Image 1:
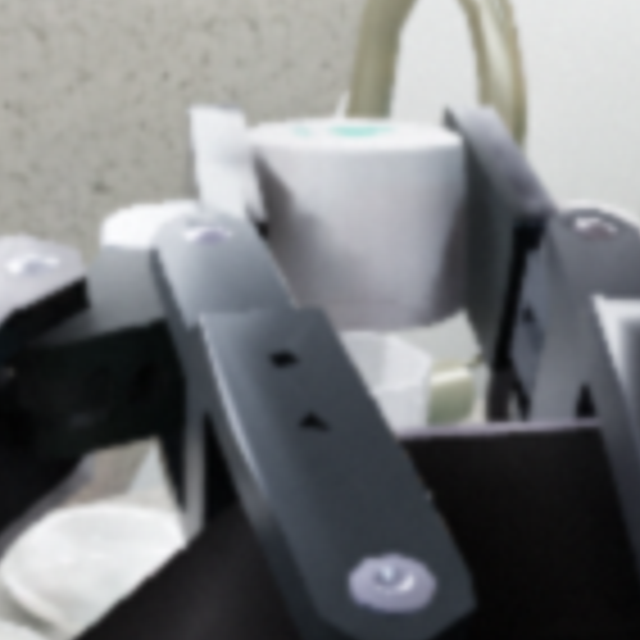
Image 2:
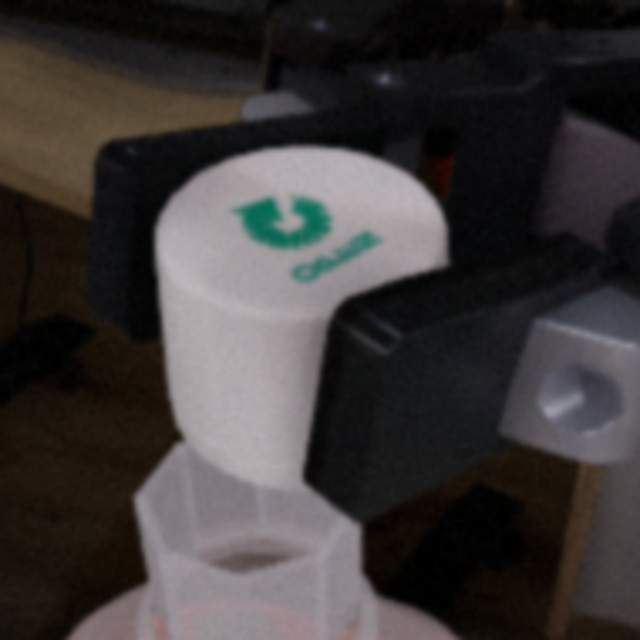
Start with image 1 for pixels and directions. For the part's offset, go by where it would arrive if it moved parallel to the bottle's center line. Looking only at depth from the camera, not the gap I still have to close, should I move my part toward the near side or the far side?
Toward the far side.
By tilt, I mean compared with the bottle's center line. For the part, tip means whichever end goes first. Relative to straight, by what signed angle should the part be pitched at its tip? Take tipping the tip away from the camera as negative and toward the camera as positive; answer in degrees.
-3°
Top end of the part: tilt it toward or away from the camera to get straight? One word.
toward
